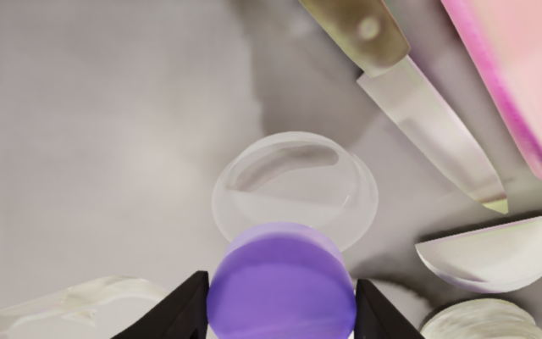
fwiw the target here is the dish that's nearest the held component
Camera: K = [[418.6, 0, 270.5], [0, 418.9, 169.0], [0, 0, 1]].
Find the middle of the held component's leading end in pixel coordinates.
[282, 271]

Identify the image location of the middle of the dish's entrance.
[294, 207]

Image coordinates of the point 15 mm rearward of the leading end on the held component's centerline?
[280, 309]

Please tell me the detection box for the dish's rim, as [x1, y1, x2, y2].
[216, 142, 373, 260]

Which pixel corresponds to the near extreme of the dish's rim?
[291, 140]

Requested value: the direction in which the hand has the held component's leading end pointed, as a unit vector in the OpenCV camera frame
[0.06, -0.47, 0.88]

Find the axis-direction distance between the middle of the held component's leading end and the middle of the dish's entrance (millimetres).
29.7 mm

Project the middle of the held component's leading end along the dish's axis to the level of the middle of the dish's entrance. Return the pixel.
[280, 207]

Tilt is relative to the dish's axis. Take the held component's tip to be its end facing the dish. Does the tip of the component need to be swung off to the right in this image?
No.

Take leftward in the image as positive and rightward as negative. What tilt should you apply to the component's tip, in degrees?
3.4°

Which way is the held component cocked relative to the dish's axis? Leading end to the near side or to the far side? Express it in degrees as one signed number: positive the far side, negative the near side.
8.2

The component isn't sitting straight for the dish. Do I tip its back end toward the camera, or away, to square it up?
Away

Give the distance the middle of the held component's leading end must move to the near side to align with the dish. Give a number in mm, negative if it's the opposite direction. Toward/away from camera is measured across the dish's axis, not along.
-0.5
